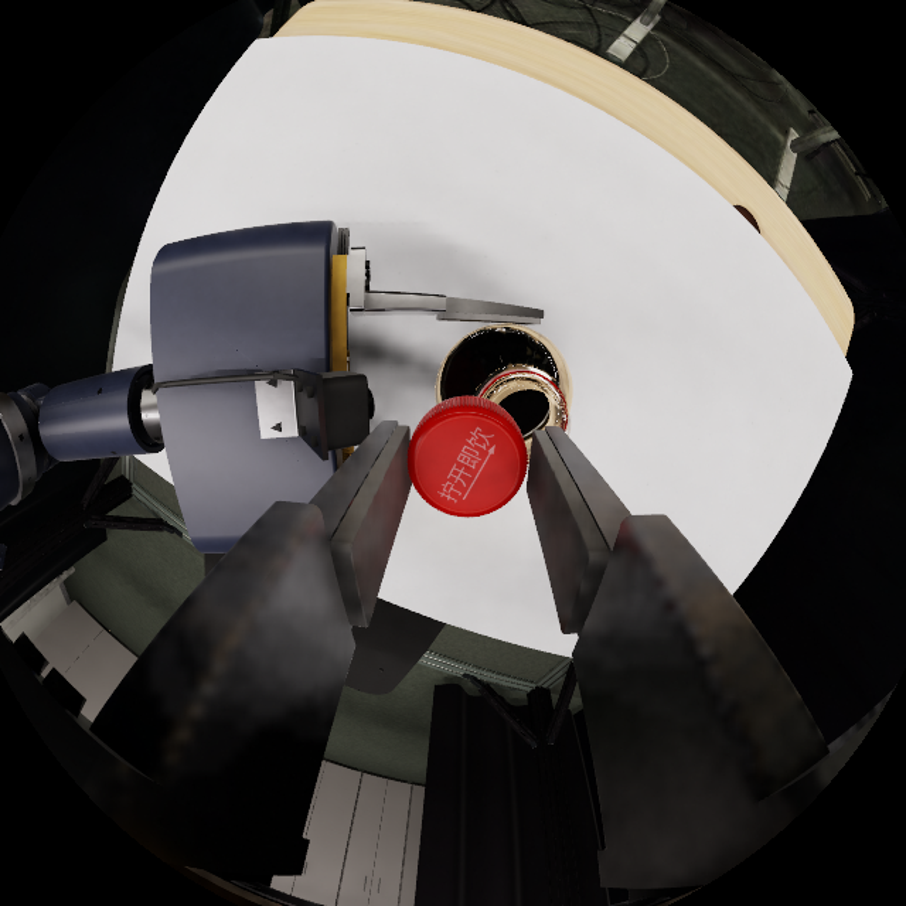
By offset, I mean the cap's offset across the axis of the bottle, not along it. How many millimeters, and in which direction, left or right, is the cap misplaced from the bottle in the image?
18 mm, left
